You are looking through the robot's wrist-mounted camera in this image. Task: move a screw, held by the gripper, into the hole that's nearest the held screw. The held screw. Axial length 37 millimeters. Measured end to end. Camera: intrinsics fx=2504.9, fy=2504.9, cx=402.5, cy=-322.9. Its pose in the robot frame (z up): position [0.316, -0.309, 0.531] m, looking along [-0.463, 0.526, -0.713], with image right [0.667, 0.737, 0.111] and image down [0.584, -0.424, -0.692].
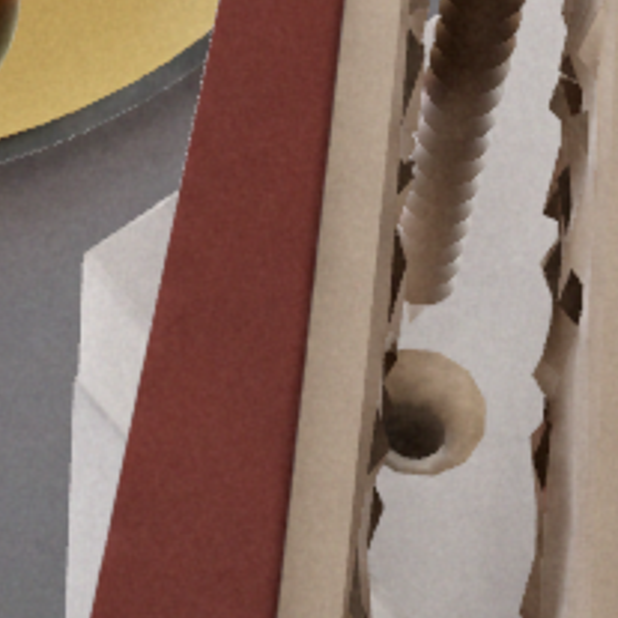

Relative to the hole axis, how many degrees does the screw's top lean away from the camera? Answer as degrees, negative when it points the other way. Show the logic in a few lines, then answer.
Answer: Lower end at (410, 323)
20 mm back along its center line: (461, 97)
If it were straight, that would be at (460, 96)
The difference has a component of 1.3 px toward the camera
At about 18.45 px/mm, that's 1.3 / 18.45 = 0.1 mm
Its top leans asin(0.1 / 20) = 0° that way
Answer: 0
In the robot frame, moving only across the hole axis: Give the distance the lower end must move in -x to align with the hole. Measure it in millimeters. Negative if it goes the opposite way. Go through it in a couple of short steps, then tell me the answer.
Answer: Move right ≈ 1.5 mm, along [0.81, 0.59, 0.00]
Move away from the camera ≈ 3.5 mm, along [-0.59, 0.81, 0.00]
x: 1.5 × 0.81 + 3.5 × -0.59 = -0.8 mm
Answer: 0.8
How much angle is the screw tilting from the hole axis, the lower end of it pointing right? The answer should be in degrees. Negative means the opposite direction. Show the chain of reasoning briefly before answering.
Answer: Lower end at (410, 323)
20 mm back along its center line: (461, 97)
If it were straight, that would be at (460, 96)
The difference has a component of 0.7 px right
At about 22.4 px/mm, that's 0.7 / 22.4 = 0.0 mm
Its top leans asin(0.0 / 20) = 0° that way
Answer: 0
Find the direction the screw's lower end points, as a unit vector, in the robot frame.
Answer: [0.00, 0.00, -1.00]
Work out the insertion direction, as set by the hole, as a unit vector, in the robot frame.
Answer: [0.00, 0.00, -1.00]
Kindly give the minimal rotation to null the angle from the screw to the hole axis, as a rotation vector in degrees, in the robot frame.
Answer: [0, 0, 0]
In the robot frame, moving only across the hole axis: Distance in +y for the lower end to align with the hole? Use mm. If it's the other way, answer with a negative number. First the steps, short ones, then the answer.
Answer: Move right ≈ 1.5 mm, along [0.81, 0.59, 0.00]
Move away from the camera ≈ 3.5 mm, along [-0.59, 0.81, 0.00]
y: 1.5 × 0.59 + 3.5 × 0.81 = 3.7 mm
Answer: 3.7
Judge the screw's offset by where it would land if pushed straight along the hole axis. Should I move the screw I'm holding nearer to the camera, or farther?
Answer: I should move it farther.
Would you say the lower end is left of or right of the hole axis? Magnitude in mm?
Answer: left, 1.5 mm
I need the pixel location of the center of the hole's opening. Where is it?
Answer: (418, 411)
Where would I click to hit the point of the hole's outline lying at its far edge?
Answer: (429, 359)
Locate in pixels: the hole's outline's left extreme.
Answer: (360, 396)
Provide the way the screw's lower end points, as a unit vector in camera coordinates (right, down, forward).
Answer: [-0.11, 0.69, 0.72]
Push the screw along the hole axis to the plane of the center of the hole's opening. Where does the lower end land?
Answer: (379, 461)
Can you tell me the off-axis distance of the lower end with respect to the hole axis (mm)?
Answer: 3.8 mm
